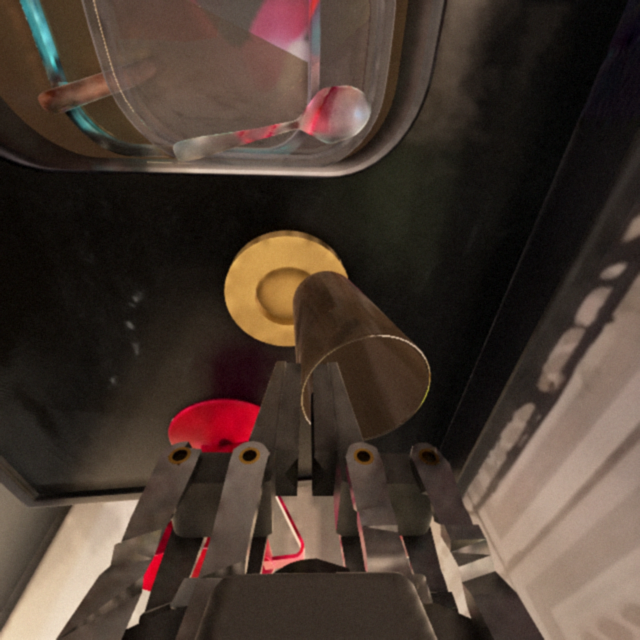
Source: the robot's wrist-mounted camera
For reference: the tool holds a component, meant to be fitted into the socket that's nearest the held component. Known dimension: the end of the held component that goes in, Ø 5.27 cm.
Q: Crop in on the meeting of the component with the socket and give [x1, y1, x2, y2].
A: [200, 190, 430, 420]
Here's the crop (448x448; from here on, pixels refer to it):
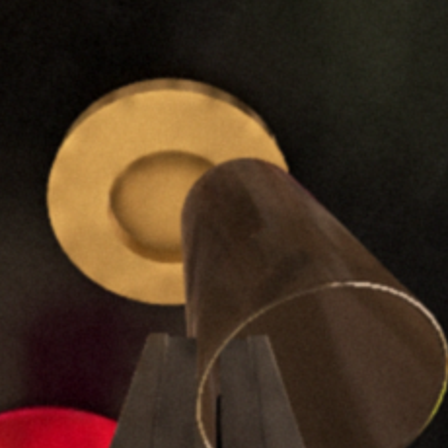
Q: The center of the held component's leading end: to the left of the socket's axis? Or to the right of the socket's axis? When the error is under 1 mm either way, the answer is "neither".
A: right
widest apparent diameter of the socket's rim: 130 px
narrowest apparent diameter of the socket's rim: 113 px
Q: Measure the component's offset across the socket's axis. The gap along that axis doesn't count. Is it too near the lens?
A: No
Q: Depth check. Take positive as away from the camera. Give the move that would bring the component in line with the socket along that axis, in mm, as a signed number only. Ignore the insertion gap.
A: -3.5
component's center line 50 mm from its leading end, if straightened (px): x=257, y=289
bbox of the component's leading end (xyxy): [180, 156, 301, 270]
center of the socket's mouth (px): x=172, y=210
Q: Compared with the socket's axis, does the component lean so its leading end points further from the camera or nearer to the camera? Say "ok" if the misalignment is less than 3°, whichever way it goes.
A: further
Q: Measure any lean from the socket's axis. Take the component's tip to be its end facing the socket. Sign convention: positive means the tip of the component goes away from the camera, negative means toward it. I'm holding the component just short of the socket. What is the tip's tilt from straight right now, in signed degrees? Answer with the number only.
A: 6.0
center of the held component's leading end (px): x=242, y=215
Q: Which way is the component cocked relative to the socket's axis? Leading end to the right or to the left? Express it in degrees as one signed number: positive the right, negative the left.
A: -4.8
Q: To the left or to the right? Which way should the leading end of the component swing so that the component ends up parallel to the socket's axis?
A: right
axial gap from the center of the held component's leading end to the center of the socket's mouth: 4.8 mm
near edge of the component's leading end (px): x=236, y=157
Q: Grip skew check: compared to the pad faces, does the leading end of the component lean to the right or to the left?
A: left
